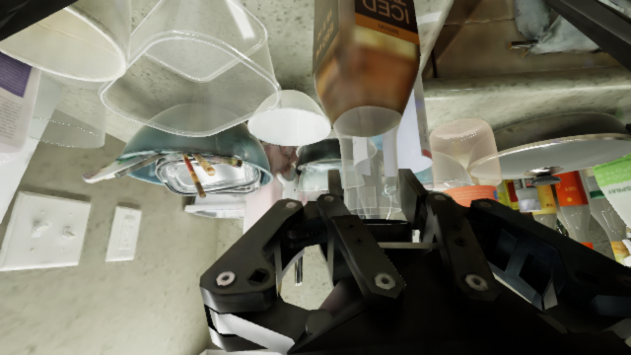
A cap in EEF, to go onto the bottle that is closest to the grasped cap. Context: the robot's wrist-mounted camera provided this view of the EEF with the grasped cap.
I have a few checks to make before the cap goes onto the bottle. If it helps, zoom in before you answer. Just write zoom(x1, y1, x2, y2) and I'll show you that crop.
zoom(310, 150, 450, 290)
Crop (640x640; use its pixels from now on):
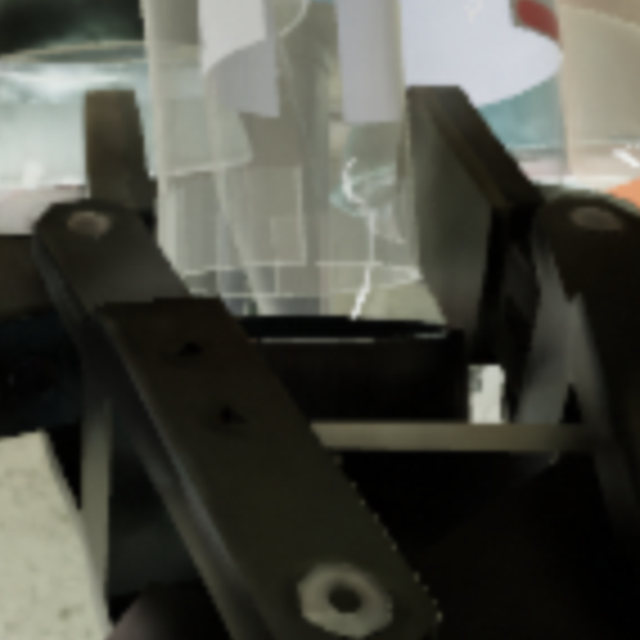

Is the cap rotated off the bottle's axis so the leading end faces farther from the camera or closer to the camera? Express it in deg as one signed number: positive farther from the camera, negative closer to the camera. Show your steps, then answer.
If it were straight, the cap would be seen about 85° from end-on
It's seen about 95° from end-on
Its tail end leans 95 - 85 = 10° farther from the camera, so its leading end points closer to the camera
Answer: -10

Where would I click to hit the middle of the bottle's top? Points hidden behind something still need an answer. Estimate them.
(288, 280)

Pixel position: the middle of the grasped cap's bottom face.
(295, 325)

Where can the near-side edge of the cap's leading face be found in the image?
(295, 340)

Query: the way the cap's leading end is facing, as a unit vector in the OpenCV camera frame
[-0.01, -1.00, 0.08]

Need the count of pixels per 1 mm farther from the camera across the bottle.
0.9

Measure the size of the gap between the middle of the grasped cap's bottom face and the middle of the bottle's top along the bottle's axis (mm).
7.3 mm

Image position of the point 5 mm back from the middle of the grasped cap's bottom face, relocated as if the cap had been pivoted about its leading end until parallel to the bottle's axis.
(298, 365)

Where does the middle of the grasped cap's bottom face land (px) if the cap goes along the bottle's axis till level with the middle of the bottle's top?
(291, 267)

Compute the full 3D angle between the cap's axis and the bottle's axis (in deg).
10°
